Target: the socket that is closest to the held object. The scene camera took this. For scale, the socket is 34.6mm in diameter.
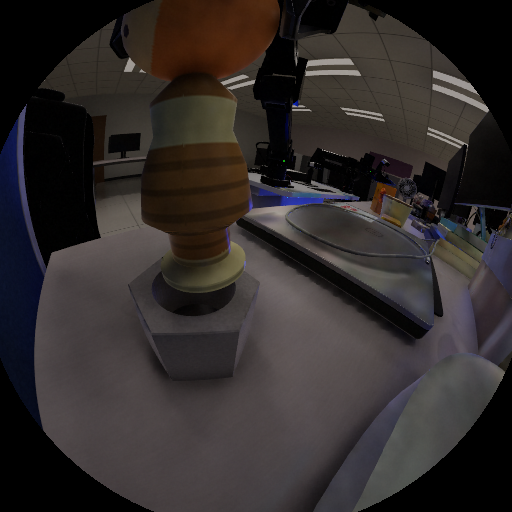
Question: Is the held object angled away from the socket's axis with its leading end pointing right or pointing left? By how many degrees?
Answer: Right, 7 degrees
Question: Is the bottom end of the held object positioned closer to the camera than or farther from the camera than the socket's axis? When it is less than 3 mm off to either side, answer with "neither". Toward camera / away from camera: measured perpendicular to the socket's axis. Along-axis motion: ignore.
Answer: Closer
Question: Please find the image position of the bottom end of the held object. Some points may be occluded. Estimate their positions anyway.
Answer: (203, 263)
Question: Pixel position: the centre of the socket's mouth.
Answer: (193, 283)
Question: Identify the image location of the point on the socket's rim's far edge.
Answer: (193, 260)
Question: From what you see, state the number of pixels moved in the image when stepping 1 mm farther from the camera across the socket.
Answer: 1.6
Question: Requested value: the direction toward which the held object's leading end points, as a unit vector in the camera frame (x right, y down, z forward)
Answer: [-0.03, 0.84, 0.54]
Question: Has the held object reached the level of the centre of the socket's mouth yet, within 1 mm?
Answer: No
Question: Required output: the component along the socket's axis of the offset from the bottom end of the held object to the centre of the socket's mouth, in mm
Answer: 12 mm
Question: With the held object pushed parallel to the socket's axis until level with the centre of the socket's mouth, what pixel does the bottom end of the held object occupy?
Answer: (203, 289)
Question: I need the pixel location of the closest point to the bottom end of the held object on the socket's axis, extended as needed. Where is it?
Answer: (192, 257)
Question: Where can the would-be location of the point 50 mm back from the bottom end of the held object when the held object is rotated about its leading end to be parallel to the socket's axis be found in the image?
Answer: (215, 110)
